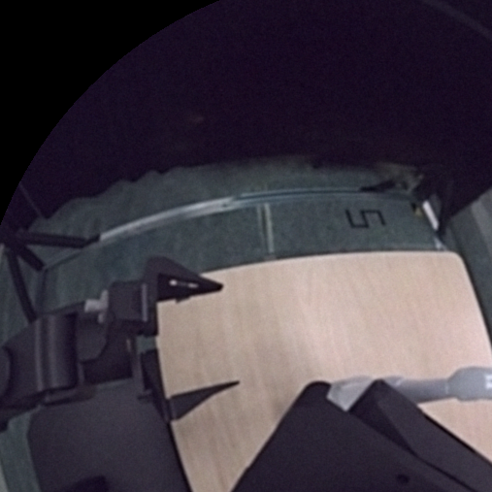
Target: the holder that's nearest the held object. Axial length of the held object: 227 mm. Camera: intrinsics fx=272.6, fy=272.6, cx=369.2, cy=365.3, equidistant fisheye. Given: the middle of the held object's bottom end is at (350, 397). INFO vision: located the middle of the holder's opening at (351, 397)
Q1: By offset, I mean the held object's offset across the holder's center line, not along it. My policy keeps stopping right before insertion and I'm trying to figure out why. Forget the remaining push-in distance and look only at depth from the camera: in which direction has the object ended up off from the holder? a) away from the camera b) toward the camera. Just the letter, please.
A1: b
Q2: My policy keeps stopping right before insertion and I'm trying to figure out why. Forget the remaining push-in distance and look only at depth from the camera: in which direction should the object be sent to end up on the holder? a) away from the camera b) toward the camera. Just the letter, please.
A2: a
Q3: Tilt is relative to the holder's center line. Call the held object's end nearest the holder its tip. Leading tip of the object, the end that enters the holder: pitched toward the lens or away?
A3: Away
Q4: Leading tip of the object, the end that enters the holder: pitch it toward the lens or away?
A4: Toward the lens
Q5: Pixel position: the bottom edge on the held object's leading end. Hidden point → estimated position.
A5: (351, 408)
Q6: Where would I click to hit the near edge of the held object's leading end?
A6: (338, 398)
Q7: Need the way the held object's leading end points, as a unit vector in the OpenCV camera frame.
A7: [-0.29, 0.13, 0.95]
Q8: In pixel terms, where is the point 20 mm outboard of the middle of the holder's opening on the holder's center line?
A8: (358, 396)
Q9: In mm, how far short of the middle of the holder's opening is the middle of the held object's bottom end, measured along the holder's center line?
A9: Unclear at this size: about 0 to 10 mm. A closer look would settle it.
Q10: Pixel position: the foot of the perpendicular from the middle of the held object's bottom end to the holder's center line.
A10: (352, 397)
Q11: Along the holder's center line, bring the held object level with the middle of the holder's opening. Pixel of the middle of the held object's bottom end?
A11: (349, 397)
